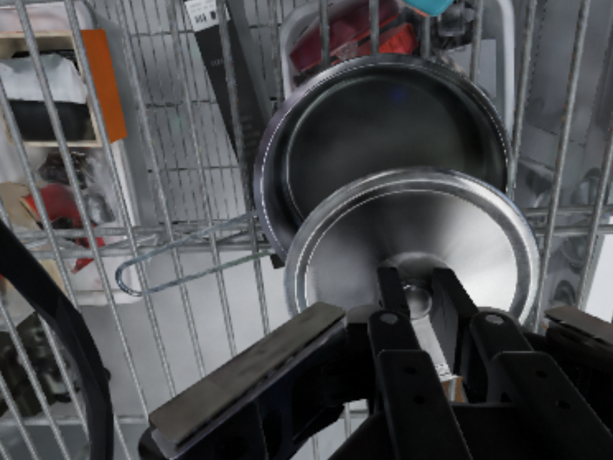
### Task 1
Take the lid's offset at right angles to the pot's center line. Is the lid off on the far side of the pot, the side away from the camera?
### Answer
Yes
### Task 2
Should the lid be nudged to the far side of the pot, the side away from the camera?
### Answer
No
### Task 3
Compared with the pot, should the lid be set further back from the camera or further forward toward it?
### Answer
Further forward
